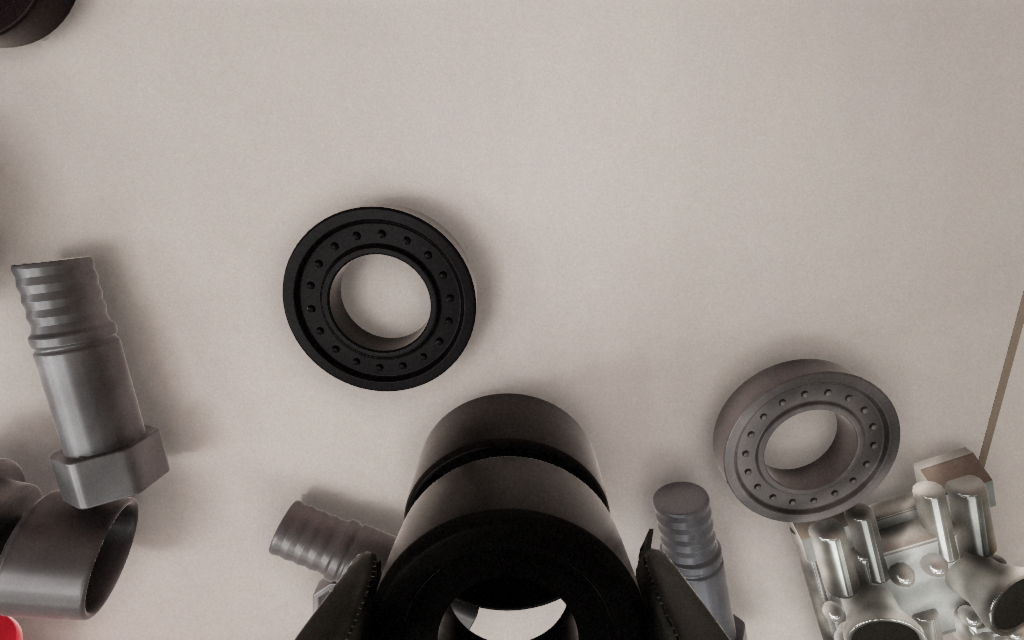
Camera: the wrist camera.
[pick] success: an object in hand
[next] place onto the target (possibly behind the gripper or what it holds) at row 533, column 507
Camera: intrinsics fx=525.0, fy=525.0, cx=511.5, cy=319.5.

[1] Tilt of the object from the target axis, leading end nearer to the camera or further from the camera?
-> further
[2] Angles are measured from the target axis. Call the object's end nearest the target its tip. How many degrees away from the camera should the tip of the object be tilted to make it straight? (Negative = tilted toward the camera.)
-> -11.1°
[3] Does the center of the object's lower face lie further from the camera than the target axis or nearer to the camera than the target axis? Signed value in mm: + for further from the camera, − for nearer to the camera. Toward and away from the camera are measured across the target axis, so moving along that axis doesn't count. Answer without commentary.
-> -0.1
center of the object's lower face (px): [508, 561]
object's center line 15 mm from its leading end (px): [508, 612]
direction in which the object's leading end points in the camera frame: [0.00, -0.14, 0.99]
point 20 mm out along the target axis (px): [507, 612]
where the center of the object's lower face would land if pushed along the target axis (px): [509, 532]
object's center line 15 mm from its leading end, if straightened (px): [508, 626]
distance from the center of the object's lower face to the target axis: 0.3 mm
